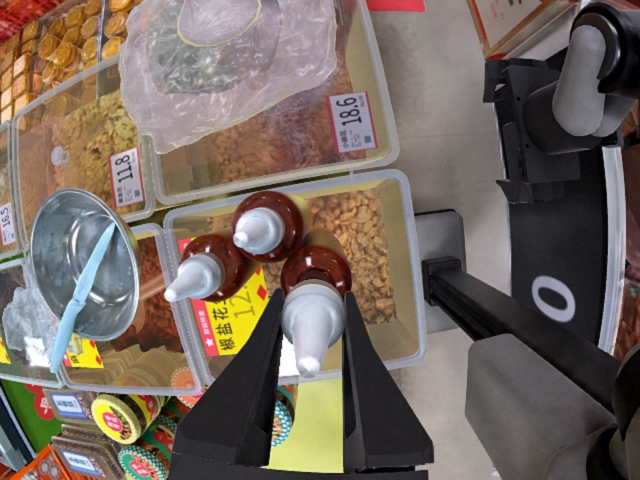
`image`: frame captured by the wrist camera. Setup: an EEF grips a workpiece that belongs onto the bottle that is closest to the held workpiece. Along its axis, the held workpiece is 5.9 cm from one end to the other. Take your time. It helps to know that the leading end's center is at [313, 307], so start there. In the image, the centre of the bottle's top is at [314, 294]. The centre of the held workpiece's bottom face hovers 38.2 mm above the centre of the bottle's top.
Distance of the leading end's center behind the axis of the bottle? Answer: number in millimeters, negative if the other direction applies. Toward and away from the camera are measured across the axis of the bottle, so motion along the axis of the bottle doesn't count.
-5
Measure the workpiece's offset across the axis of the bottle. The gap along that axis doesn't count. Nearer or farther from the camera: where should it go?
farther
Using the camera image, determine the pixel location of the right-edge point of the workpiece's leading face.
[343, 310]
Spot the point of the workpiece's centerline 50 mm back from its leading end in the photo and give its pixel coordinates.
[310, 357]
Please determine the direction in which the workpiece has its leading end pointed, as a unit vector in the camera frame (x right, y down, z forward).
[0.01, -0.13, 0.99]
